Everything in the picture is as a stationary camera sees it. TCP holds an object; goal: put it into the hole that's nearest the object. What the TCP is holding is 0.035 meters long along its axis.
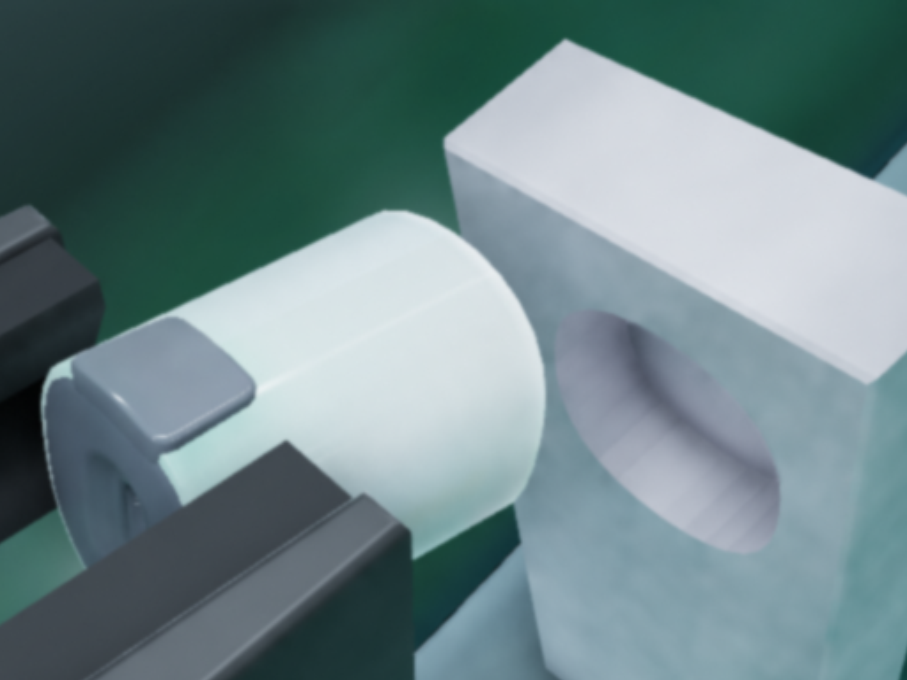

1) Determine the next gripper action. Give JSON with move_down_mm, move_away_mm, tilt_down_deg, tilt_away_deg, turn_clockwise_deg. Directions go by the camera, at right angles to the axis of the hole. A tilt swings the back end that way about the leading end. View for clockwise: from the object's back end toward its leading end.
{"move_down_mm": 19.4, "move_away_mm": 6.6, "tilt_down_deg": 10, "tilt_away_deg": 16, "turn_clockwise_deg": 0}
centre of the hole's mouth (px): (660, 435)
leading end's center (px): (435, 365)
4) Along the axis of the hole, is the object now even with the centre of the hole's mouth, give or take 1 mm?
no
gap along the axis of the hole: 15.0 mm
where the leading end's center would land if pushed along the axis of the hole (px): (547, 268)
